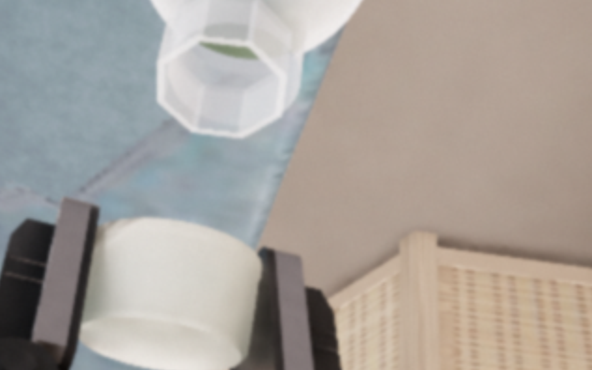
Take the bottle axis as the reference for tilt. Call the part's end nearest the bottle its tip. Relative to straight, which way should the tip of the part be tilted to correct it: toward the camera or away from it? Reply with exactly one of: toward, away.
away

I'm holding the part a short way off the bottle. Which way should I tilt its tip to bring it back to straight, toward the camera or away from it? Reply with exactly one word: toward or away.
away

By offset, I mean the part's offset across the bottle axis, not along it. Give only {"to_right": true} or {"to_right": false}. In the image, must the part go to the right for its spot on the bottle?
{"to_right": true}

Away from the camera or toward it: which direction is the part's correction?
Toward the camera.
